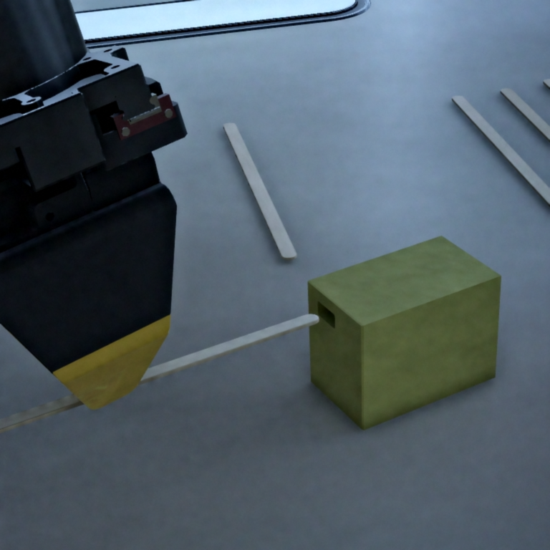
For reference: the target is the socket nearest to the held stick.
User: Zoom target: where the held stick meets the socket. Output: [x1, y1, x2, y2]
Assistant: [230, 230, 390, 390]
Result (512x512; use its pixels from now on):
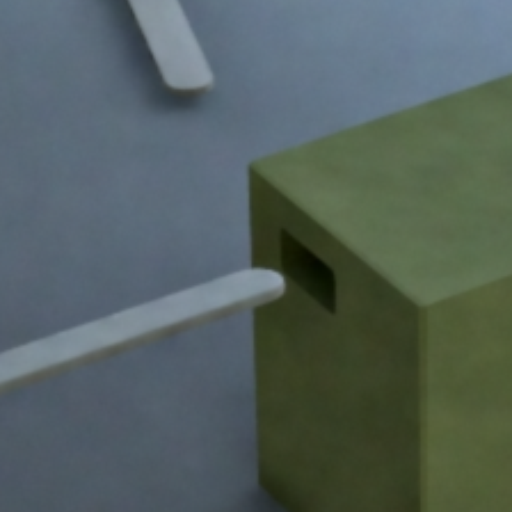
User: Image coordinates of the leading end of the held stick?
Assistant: (278, 278)
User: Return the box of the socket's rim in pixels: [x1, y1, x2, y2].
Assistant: [279, 225, 335, 317]
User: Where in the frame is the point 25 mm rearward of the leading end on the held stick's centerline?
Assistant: (60, 353)
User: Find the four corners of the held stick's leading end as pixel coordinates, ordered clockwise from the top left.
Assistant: (264, 263), (292, 280), (293, 292), (265, 275)
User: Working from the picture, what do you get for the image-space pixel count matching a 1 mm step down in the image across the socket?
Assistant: 9.7
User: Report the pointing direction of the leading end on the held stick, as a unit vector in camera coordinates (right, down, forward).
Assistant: [0.87, -0.28, 0.41]
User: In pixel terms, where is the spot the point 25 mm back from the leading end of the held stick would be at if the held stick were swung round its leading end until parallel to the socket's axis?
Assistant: (61, 354)
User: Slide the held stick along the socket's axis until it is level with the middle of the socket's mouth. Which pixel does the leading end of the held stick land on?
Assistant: (338, 257)
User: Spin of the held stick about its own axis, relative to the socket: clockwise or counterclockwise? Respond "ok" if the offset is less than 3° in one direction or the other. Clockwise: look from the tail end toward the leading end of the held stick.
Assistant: Counterclockwise
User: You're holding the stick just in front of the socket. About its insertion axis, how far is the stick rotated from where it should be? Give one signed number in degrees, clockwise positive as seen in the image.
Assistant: -9°
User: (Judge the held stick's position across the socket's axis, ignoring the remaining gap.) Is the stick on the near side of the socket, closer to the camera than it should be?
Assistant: Yes
